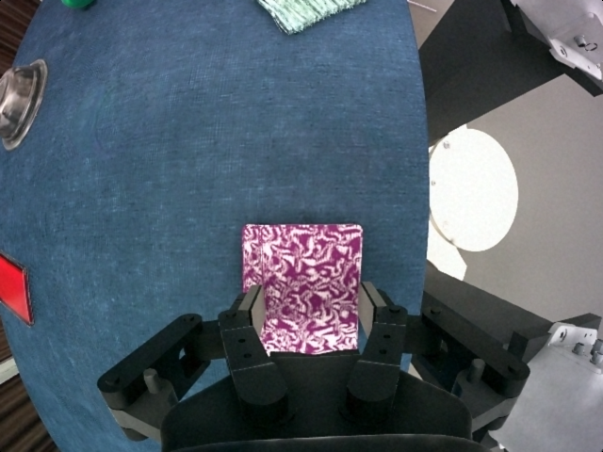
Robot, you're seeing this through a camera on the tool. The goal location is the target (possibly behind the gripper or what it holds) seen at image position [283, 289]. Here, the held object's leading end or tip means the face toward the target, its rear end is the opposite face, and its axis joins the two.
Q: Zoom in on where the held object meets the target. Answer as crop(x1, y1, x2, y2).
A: crop(180, 170, 430, 420)
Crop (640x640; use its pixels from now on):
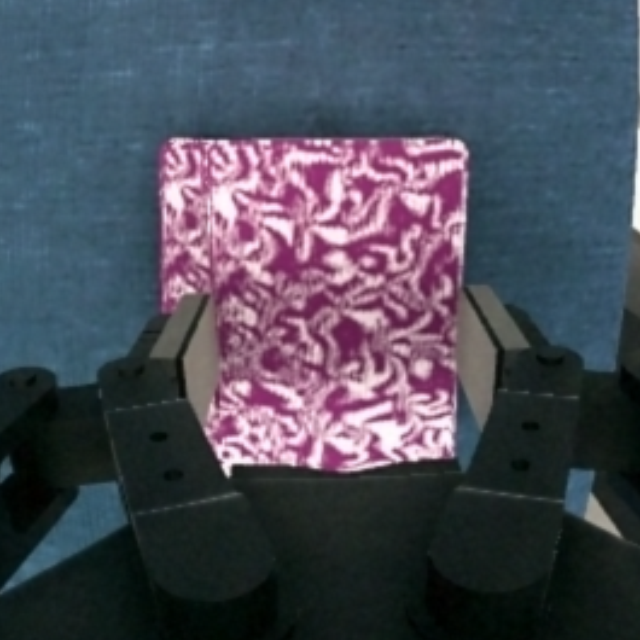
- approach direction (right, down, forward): [0.01, -0.06, 1.00]
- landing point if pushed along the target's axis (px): [334, 298]
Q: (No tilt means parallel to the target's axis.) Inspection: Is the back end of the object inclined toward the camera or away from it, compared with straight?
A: The back end is inclined 5.1° away from the camera.
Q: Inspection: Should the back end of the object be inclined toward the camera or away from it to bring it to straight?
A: The back end should be inclined 5.1° toward the camera.
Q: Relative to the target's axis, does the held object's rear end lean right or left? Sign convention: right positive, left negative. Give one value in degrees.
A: 0.6
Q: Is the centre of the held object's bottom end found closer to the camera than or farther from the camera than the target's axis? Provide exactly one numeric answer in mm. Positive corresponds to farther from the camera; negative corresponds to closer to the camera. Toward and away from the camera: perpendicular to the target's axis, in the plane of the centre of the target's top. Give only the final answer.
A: -3.8
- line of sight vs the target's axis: 17.8°
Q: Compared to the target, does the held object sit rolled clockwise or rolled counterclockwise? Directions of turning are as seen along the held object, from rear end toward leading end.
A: counterclockwise
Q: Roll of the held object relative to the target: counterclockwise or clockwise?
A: counterclockwise
